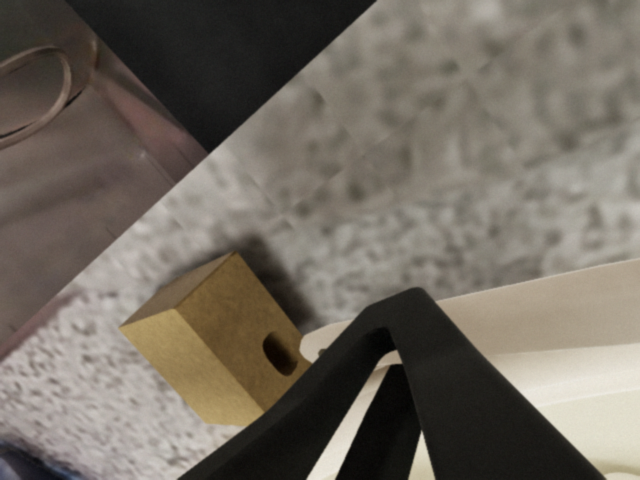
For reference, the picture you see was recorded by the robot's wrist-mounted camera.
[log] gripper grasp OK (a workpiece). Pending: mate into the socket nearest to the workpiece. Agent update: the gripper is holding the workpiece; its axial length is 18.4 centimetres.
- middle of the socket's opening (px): x=280, y=353

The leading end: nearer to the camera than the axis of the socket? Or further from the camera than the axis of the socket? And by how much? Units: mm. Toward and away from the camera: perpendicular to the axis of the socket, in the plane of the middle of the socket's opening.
nearer, 4.9 mm

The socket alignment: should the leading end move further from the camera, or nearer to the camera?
further
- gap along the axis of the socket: 16.8 mm

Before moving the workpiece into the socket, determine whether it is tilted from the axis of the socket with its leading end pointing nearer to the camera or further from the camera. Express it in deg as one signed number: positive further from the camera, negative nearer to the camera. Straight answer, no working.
-1.4

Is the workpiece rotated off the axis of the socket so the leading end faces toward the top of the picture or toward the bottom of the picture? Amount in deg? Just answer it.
down, 0.8 degrees

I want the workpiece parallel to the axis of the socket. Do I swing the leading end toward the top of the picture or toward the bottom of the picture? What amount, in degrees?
up, 0.8 degrees
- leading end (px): x=305, y=351
